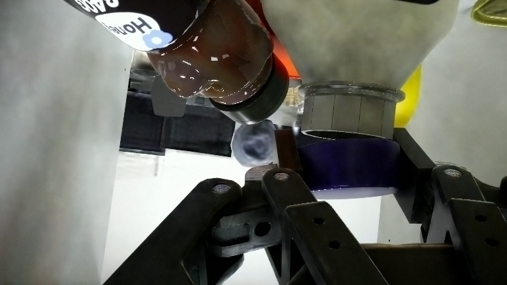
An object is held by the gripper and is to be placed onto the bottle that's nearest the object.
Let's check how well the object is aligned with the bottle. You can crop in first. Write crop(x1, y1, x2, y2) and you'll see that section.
crop(260, 90, 440, 270)
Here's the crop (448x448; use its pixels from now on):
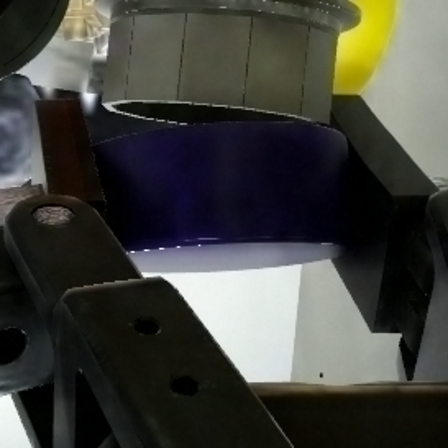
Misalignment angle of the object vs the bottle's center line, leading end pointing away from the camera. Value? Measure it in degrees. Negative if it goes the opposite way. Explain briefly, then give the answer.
If it were straight, the object would be seen about 86° from end-on
It's seen about 78° from end-on
Its back end leans 86 - 78 = 8° towards the camera, so its leading end points away from the camera
Final answer: 8
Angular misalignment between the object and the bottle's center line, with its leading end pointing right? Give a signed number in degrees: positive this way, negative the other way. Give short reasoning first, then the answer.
Leading end at (207, 150)
10 mm back along its center line: (211, 214)
If it were straight, that would be at (200, 214)
The difference has a component of 11.2 px right
At about 6.7 px/mm, that's 11.2 / 6.7 = 1.7 mm
Its back end leans asin(1.7 / 10) = 10° that way, so its leading end points left
Final answer: -10
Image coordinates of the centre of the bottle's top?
(212, 117)
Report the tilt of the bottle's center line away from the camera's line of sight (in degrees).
84
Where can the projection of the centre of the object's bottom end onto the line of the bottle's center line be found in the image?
(208, 151)
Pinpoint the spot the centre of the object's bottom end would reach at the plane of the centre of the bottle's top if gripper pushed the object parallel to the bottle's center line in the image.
(210, 115)
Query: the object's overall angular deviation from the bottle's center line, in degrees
13
